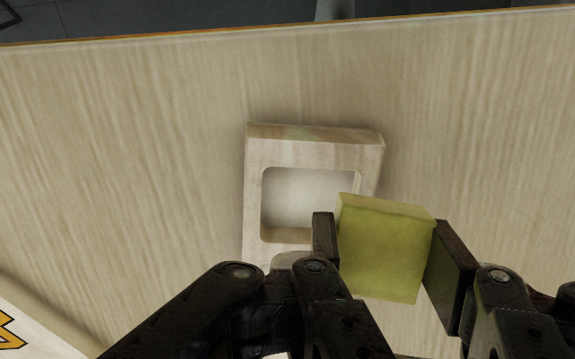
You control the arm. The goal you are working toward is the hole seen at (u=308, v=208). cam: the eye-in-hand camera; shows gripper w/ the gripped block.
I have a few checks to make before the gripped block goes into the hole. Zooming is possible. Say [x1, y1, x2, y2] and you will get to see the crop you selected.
[220, 0, 540, 320]
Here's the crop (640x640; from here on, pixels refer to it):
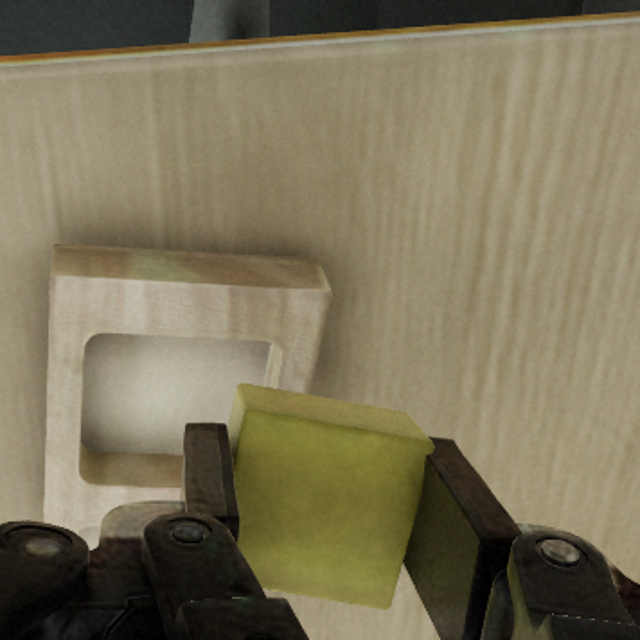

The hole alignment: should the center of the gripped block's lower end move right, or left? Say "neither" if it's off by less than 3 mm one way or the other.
Left

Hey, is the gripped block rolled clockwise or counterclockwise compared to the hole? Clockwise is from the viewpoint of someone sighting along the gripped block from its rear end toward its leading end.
Clockwise

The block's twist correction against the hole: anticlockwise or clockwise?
The twist correction is anticlockwise.

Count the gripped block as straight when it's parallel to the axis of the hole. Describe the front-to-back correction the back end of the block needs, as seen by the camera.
Leaning away from the camera

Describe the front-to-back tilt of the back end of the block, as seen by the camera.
Leaning toward the camera

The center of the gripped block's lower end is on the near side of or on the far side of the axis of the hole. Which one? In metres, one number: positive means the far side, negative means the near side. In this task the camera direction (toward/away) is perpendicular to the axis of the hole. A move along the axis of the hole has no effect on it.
-0.0018

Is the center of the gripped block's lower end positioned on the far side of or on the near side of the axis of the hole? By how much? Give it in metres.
0.0018 m to the near side

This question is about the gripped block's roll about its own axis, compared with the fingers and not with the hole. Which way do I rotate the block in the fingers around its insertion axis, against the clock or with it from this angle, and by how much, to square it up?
Against the clock, 7.3°

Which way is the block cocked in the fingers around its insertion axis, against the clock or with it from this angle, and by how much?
With the clock, 7.3°

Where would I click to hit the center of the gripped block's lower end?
(304, 475)

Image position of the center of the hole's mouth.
(176, 416)

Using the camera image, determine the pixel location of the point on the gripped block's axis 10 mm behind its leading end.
(313, 496)

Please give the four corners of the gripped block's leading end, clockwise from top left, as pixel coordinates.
(236, 380), (410, 411), (369, 566), (202, 537)

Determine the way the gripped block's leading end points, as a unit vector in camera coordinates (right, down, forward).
[0.02, -0.25, 0.97]

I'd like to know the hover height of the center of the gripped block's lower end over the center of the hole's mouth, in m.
0.0276

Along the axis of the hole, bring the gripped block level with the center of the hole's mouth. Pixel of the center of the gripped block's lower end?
(279, 389)

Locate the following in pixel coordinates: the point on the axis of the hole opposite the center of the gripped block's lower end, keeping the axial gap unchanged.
(187, 505)

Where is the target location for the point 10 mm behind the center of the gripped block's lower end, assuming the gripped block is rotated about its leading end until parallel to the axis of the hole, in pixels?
(315, 512)

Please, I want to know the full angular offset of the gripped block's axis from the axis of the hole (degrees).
18.7
